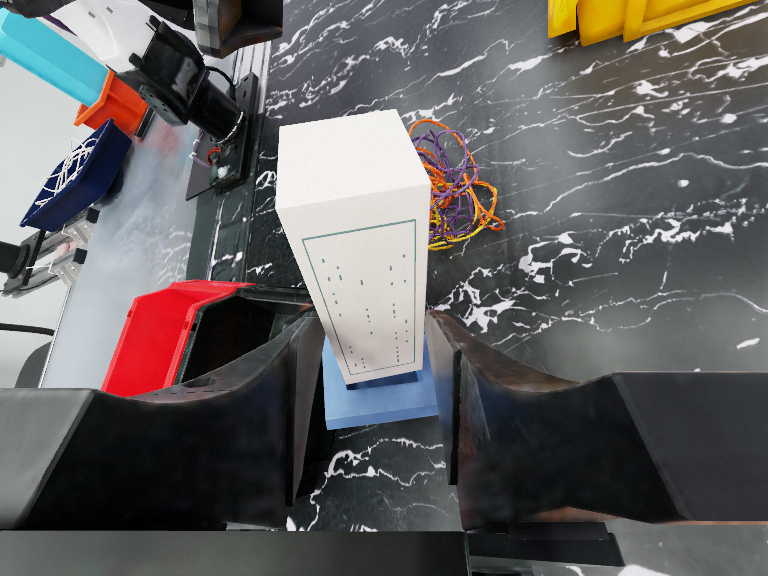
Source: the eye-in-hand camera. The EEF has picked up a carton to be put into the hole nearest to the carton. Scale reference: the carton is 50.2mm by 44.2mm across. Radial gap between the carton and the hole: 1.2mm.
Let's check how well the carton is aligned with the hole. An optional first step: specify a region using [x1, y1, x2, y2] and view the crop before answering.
[160, 100, 560, 500]
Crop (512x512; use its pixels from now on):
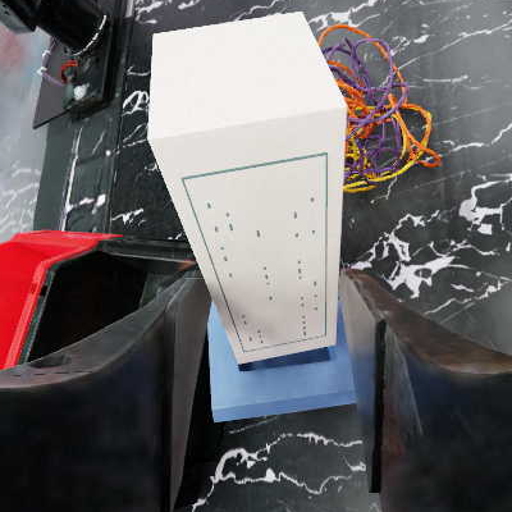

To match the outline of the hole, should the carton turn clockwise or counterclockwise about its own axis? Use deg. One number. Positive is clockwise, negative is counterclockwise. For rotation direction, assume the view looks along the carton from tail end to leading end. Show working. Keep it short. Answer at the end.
Across its leading end, its midline runs from [232, 315] to [323, 297]
Matched to the hole, that would run from [232, 314] to [323, 298]
So it's rolled about 1° counterclockwise
Answer: +1

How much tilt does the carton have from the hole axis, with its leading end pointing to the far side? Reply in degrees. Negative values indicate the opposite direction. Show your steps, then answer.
Leading end at [278, 306]
50 mm back along its center line: [267, 241]
If it were straight, that would be at [286, 239]
The difference has a component of 4.0 px to the near side
At about 1.96 px/mm, that's 4.0 / 1.96 = 2.0 mm
Its tail end leans asin(2.0 / 50) = 2° that way, so its leading end points to the far side
Answer: +2

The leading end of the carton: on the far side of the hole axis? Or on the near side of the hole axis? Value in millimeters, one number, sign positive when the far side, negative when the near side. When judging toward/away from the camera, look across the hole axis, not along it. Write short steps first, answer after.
Leading end at [278, 306], hole at [280, 316]
Gap along the axis ≈ 12.2 mm
Pushed straight in, it lands at [276, 319]
Its miss has a component of 3.1 px to the near side
Scale that way ≈ 1.75 px/mm
Offset = 3.1 / 1.75 = 1.8 mm
Answer: -1.8
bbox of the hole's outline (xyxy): [230, 270, 337, 372]
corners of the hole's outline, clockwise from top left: [230, 278], [314, 270], [337, 359], [238, 372]
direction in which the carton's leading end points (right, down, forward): [0.07, 0.63, 0.78]
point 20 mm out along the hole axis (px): [283, 294]
